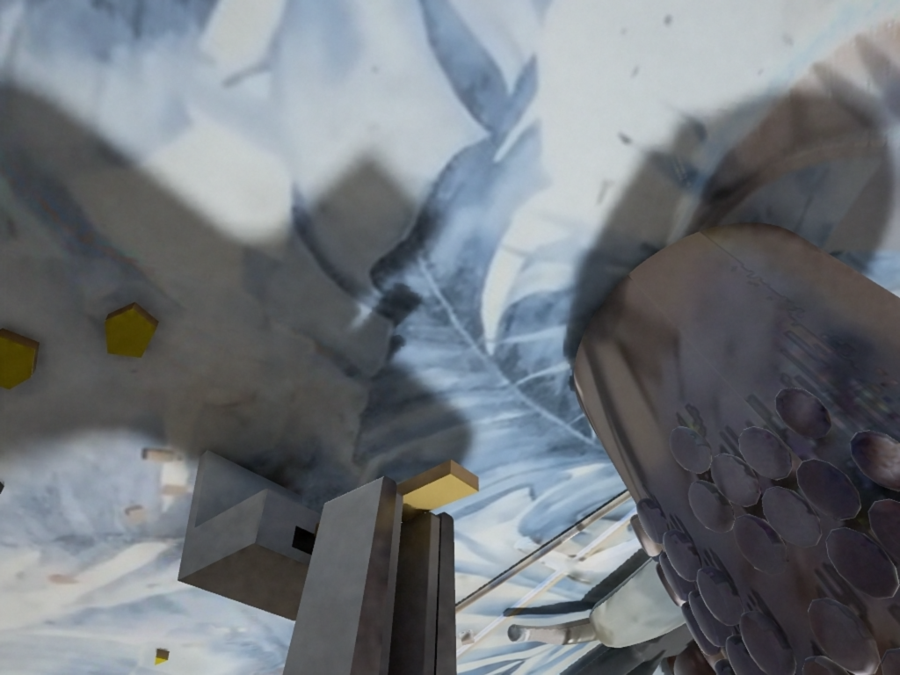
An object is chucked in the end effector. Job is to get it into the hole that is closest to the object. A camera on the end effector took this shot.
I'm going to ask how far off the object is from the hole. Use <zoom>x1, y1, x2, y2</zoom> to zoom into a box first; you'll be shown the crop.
<zoom>260, 480, 360, 580</zoom>
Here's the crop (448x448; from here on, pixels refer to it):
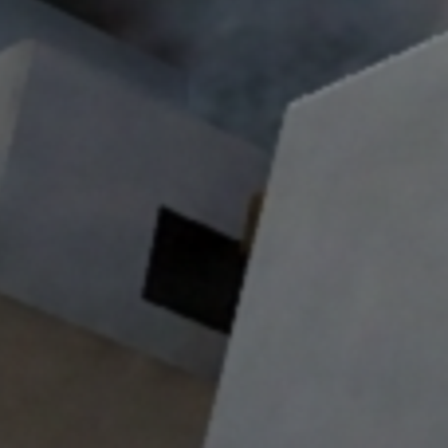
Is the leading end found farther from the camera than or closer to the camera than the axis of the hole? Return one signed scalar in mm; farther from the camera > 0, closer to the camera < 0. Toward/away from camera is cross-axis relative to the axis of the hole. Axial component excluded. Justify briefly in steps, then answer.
Leading end at (294, 251), hole at (225, 284)
Gap along the axis ≈ 2.7 mm
Pushed straight in, it lands at (263, 265)
Its miss has a component of 42.8 px farther from the camera
Scale that way ≈ 13.68 px/mm
Offset = 42.8 / 13.68 = 3.1 mm
=> 3.1
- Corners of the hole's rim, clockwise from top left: (159, 204), (304, 270), (289, 362), (141, 298)
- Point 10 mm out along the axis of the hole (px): (343, 230)
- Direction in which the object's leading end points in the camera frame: [-0.76, 0.44, 0.48]
